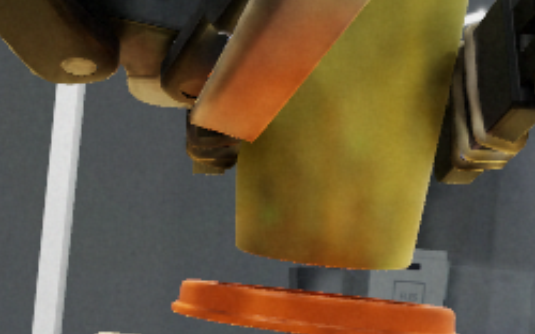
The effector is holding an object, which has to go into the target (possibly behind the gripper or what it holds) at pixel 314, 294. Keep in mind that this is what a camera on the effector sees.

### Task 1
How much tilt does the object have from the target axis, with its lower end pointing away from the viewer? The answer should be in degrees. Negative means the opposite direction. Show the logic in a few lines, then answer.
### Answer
If it were straight, the object would be seen about 92° from end-on
It's seen about 84° from end-on
Its rear end leans 92 - 84 = 8° toward the viewer, so its lower end points away from the viewer
Answer: +8
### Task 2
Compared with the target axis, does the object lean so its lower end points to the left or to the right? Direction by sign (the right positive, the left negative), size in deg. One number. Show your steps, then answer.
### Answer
Lower end at (320, 256)
30 mm back along its center line: (337, 112)
If it were straight, that would be at (333, 115)
The difference has a component of 3.5 px to the right
At about 4.89 px/mm, that's 3.5 / 4.89 = 0.7 mm
Its rear end leans asin(0.7 / 30) = 1° that way, so its lower end points to the left
Answer: -1
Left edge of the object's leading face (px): (235, 246)
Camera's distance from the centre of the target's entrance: 14.9 cm
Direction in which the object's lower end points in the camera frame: [-0.09, 0.99, 0.10]
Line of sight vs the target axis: 89°
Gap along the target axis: 7.7 mm
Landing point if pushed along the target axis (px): (317, 292)
